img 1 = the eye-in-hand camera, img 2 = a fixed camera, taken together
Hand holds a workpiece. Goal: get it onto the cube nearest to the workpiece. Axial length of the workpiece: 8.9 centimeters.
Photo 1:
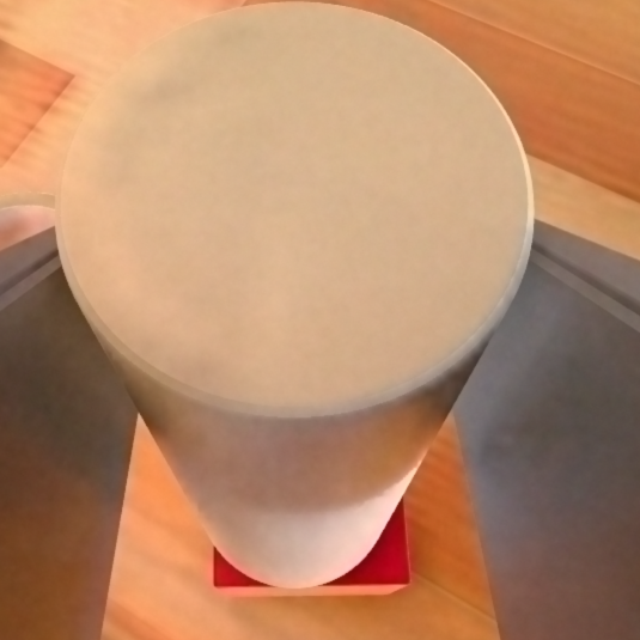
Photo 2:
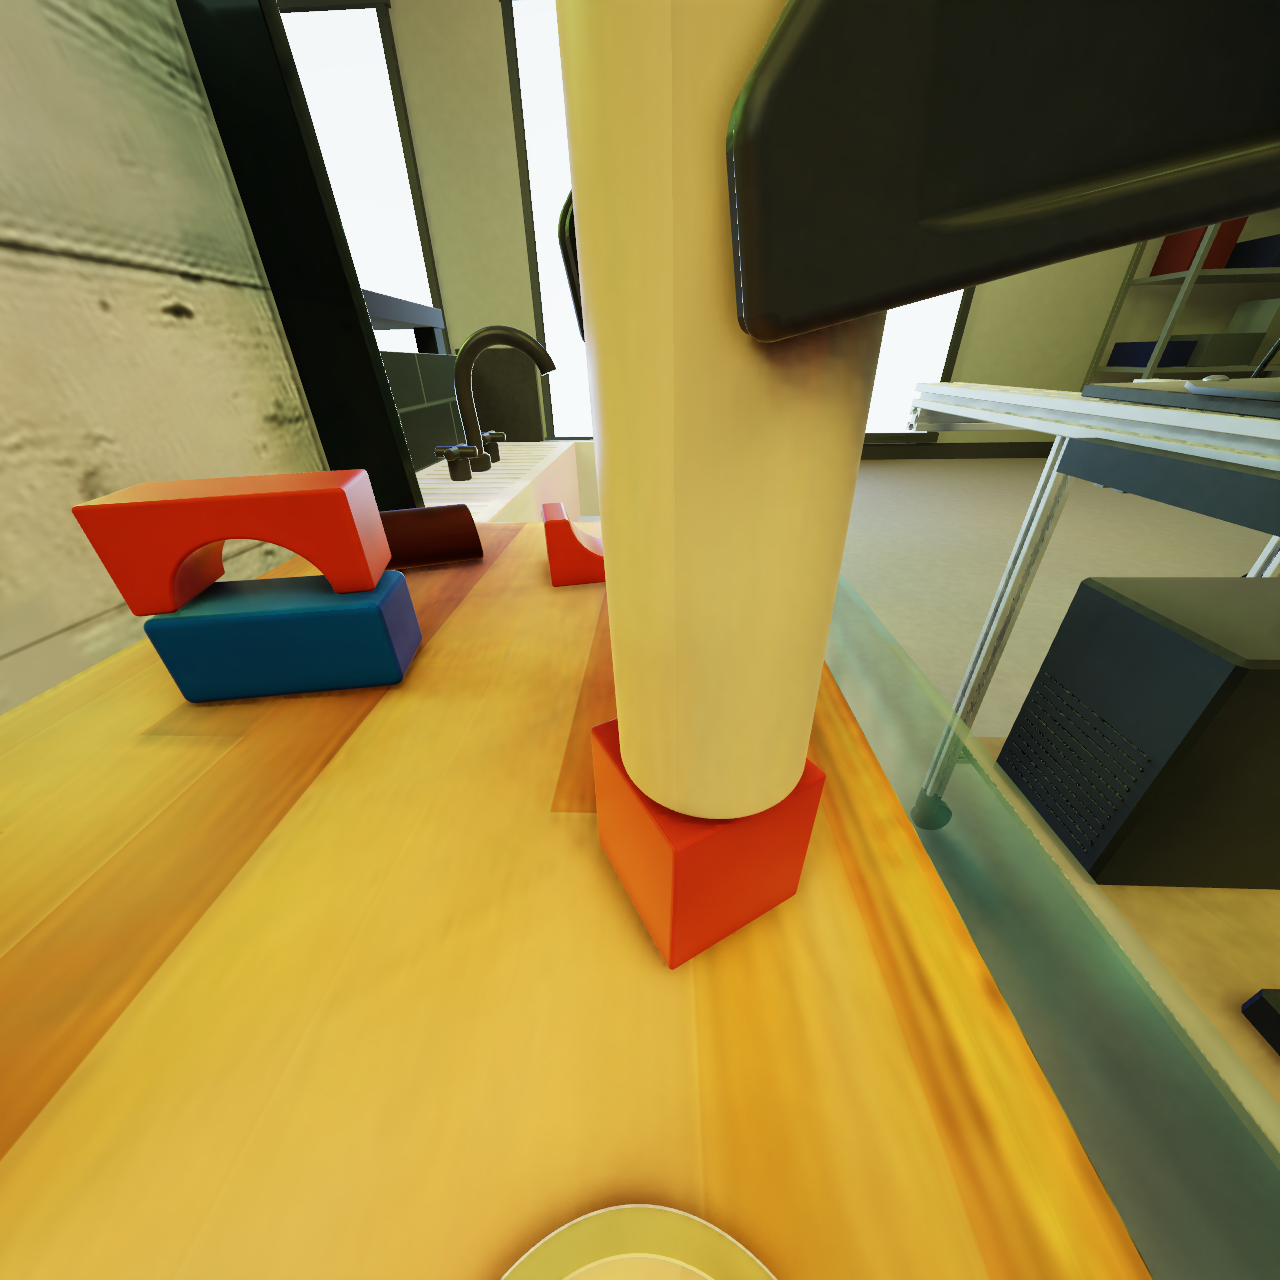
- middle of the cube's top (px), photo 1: (307, 485)
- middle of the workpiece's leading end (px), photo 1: (292, 484)
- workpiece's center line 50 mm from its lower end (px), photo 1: (292, 381)
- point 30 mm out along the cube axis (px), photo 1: (312, 442)
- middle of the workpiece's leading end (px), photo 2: (710, 747)
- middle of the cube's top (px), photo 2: (701, 748)
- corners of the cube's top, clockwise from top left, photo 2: (588, 726), (718, 680), (830, 773), (675, 851)
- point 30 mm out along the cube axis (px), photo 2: (711, 581)
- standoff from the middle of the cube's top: 2.0 mm
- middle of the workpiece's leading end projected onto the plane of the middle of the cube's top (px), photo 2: (709, 756)
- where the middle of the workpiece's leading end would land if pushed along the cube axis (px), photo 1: (292, 486)
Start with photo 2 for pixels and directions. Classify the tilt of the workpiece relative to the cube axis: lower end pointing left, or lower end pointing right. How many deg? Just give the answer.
right, 1°
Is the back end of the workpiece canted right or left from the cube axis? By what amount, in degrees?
left, 1°
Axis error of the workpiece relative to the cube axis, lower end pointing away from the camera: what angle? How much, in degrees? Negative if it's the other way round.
+1
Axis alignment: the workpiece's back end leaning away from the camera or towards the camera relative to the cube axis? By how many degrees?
towards, 1°
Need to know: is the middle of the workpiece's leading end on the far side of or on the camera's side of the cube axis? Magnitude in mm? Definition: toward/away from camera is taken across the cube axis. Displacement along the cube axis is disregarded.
camera's side, 1.8 mm
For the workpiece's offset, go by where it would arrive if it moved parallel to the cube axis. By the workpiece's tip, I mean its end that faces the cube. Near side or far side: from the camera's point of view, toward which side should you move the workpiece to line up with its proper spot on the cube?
Far side
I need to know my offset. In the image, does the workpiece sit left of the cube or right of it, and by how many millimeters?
Right of it, 1.5 mm
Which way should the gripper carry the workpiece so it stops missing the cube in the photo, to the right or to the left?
It should carry it to the left.
